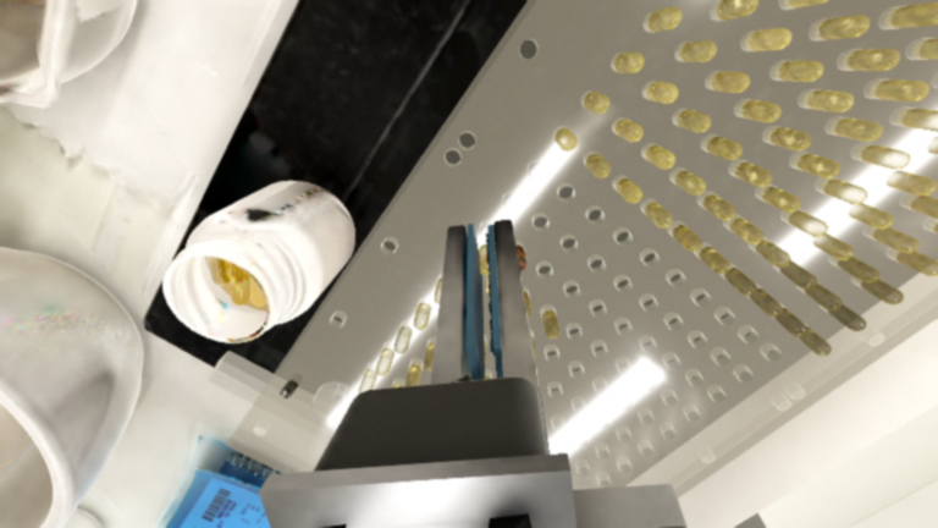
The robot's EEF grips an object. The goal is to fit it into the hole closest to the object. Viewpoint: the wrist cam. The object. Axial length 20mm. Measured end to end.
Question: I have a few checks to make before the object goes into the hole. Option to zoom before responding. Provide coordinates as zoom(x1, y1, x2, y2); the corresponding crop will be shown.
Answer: zoom(430, 190, 560, 320)
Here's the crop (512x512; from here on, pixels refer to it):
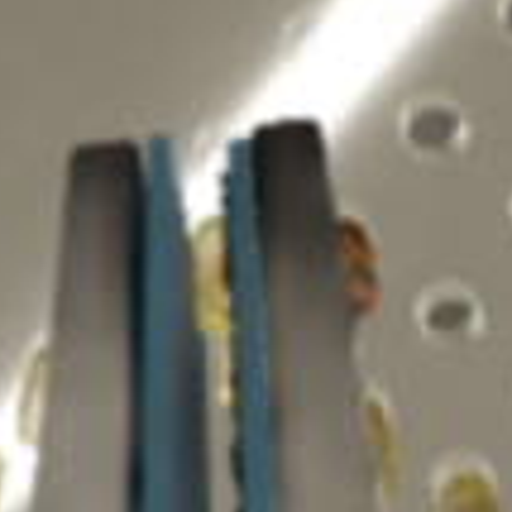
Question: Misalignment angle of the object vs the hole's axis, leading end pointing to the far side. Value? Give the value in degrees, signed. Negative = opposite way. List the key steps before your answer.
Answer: If it were straight, the object would be seen about 23° from end-on
It's seen about 21° from end-on
Its tail end leans 23 - 21 = 2° to the near side, so its leading end points to the far side
So: 2
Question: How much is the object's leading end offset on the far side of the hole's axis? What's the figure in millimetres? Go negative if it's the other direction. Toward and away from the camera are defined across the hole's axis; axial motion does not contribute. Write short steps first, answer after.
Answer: Leading end at (221, 233), hole at (225, 163)
Gap along the axis ≈ 12.9 mm
Pushed straight in, it lands at (222, 185)
Its miss has a component of 21.6 px to the far side
Scale that way ≈ 8.99 px/mm
Offset = 21.6 / 8.99 = 2.4 mm
So: 2.4
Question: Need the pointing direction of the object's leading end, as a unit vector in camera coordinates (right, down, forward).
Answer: [0.05, -0.40, 0.92]
